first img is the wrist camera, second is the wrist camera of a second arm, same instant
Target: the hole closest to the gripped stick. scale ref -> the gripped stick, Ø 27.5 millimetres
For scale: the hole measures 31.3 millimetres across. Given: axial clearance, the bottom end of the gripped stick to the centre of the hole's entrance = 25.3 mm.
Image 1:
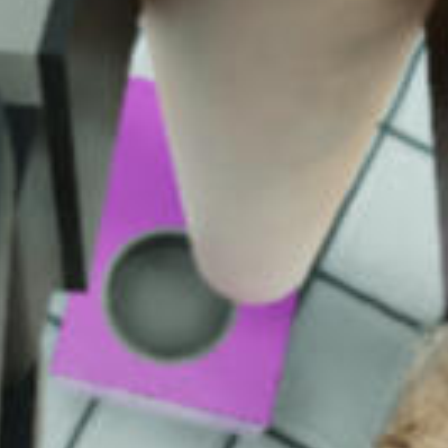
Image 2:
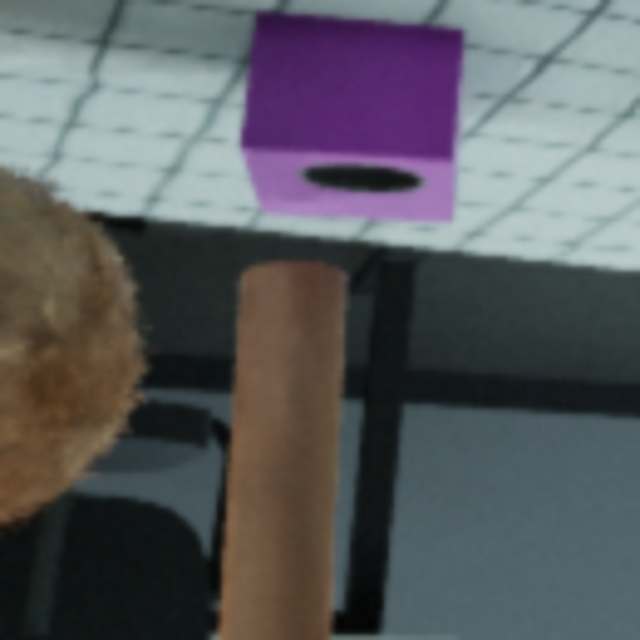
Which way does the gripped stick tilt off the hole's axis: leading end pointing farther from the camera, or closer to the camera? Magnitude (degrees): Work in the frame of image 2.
6° farther
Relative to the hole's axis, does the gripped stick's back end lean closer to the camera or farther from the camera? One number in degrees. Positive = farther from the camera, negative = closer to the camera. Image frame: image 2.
-6
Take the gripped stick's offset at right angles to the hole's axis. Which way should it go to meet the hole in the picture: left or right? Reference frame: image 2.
Right
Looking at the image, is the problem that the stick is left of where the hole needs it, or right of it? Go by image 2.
It's left of it.
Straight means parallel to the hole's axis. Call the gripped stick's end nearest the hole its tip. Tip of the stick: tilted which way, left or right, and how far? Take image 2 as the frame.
3° to the left
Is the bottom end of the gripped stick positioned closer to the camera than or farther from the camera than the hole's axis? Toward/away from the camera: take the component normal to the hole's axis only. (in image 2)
Farther
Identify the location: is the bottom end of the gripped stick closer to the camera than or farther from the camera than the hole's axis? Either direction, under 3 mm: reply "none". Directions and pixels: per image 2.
Farther
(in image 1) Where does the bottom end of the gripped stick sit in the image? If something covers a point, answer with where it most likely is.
(253,243)
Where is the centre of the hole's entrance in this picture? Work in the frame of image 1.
(170,295)
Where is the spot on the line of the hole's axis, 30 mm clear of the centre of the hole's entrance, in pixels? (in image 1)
(174,269)
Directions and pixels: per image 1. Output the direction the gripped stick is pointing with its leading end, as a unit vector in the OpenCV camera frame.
[0.09, 0.15, 0.98]
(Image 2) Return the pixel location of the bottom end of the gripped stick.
(294,273)
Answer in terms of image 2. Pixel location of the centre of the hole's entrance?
(362,178)
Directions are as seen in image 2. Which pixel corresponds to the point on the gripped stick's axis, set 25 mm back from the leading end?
(289,362)
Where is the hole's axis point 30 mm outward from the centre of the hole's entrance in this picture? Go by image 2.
(351,285)
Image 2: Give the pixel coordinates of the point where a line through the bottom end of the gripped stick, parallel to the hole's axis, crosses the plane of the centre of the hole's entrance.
(304,184)
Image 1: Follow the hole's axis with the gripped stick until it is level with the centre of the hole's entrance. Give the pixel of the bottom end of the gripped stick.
(243,267)
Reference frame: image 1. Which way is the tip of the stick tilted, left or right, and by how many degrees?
Right, 5 degrees
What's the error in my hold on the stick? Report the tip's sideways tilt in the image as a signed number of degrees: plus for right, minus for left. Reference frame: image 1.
5°
